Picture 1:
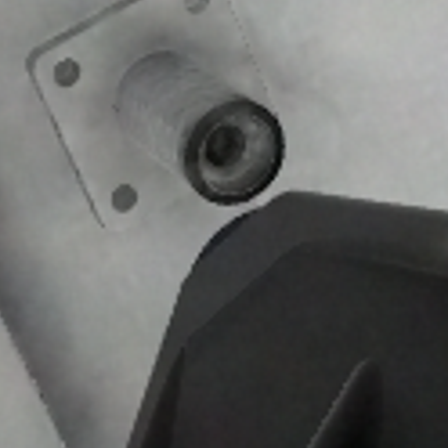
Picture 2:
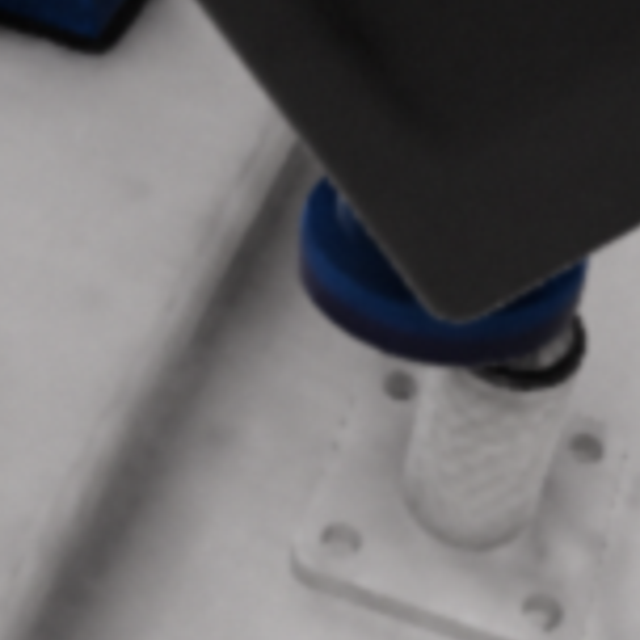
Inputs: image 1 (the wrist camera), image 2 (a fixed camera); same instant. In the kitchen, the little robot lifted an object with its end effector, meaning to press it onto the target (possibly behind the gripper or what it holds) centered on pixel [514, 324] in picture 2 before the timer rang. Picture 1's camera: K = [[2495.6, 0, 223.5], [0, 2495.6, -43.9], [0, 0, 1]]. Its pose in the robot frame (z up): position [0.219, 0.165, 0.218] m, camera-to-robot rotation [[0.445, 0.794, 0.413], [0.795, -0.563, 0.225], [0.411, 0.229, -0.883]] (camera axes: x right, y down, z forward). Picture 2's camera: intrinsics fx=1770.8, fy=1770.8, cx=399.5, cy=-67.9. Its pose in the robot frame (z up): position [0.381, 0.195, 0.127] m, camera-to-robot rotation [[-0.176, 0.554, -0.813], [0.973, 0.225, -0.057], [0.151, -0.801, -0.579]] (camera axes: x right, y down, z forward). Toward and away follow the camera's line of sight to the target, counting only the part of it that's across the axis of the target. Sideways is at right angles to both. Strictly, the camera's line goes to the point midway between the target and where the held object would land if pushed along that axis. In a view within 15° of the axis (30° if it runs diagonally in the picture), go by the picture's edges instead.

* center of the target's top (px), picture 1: [237, 154]
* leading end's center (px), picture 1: [275, 296]
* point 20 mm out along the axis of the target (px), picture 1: [356, 240]
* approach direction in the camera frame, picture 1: [-0.41, -0.23, 0.88]
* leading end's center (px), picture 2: [438, 275]
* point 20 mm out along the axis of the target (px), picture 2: [590, 53]
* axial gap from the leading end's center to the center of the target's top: 9.1 mm
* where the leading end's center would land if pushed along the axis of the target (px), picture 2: [410, 393]
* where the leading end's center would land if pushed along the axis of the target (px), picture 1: [224, 255]
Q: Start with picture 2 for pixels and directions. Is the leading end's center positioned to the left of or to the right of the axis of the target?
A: left
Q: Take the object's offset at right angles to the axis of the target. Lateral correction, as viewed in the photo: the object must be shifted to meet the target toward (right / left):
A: Right
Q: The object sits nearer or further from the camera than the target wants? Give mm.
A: Nearer, 6.8 mm.
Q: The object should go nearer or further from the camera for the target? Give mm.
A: Further, 6.8 mm.
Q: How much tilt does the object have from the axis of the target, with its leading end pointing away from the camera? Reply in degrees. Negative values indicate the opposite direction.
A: -7.7
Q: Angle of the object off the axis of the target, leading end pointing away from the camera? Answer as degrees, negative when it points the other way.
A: -7.7
